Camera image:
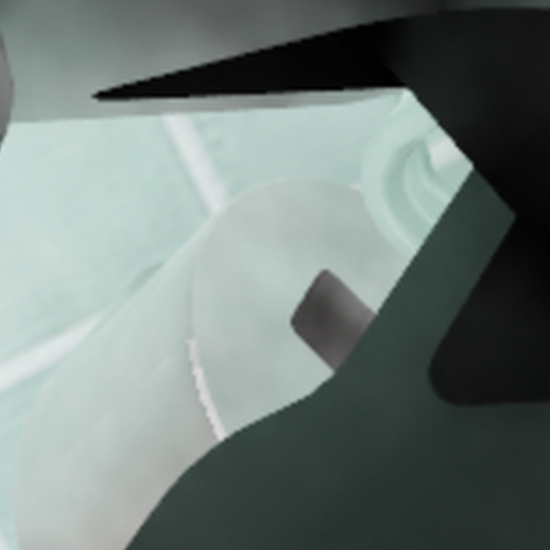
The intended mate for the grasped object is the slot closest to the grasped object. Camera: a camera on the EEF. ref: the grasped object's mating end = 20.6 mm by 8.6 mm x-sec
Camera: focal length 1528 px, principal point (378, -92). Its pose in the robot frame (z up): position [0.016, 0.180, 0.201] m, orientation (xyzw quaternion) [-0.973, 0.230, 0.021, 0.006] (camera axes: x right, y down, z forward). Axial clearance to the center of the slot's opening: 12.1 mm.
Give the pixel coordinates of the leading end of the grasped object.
(386, 193)
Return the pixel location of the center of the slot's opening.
(388, 374)
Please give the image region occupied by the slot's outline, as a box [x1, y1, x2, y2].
[283, 264, 487, 492]
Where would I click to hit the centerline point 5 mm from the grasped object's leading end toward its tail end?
(428, 186)
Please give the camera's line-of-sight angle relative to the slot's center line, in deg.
51°
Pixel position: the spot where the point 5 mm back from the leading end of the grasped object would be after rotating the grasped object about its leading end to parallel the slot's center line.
(419, 163)
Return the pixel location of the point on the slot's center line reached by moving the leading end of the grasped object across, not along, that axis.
(470, 307)
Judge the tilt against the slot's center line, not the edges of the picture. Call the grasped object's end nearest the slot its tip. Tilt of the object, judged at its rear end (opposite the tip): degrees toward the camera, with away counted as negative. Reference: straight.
8°
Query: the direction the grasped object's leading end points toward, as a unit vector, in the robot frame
[-0.80, 0.13, -0.58]
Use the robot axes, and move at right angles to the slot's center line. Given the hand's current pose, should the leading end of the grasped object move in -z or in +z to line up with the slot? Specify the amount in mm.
+z, 3.1 mm
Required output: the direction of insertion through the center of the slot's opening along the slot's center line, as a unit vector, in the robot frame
[-0.84, -0.29, -0.45]
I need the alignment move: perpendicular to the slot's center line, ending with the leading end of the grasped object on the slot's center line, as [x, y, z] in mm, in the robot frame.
[2.5, -12.0, 3.1]
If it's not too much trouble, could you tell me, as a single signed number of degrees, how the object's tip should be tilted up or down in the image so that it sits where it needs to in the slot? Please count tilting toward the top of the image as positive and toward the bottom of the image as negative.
-25°
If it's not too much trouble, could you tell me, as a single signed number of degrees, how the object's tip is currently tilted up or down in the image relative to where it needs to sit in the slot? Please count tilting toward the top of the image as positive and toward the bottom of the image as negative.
+25°
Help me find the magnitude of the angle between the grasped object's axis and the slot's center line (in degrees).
26°
